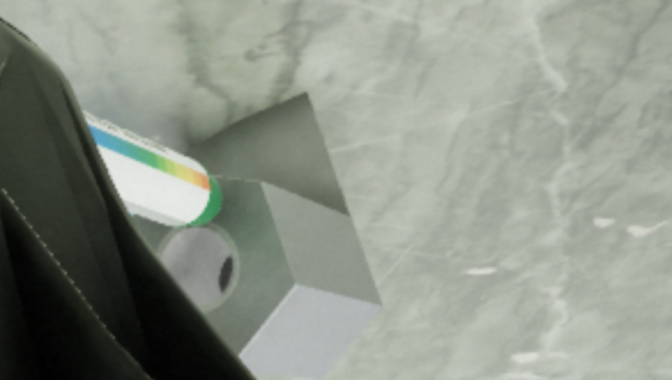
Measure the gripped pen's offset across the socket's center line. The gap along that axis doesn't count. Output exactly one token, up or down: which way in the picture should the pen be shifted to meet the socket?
down

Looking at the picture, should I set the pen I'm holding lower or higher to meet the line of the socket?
lower
